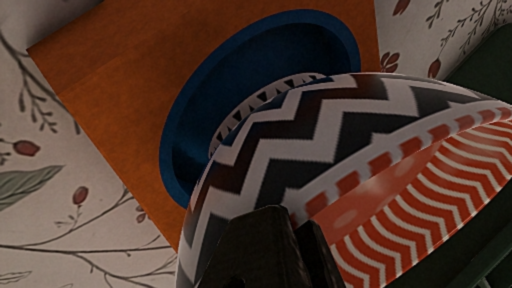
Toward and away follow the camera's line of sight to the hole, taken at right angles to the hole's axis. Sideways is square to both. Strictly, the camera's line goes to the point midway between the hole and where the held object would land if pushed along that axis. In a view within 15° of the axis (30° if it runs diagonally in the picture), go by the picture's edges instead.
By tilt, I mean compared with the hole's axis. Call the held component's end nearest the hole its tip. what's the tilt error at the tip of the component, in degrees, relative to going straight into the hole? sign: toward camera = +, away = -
+9°
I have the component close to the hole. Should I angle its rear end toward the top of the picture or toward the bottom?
Top
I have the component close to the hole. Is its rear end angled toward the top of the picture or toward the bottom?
Bottom
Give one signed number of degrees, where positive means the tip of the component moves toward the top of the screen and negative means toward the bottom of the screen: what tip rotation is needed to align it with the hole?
-10
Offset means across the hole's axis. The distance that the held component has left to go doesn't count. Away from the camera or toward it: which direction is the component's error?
Toward the camera.
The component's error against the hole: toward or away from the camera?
Toward
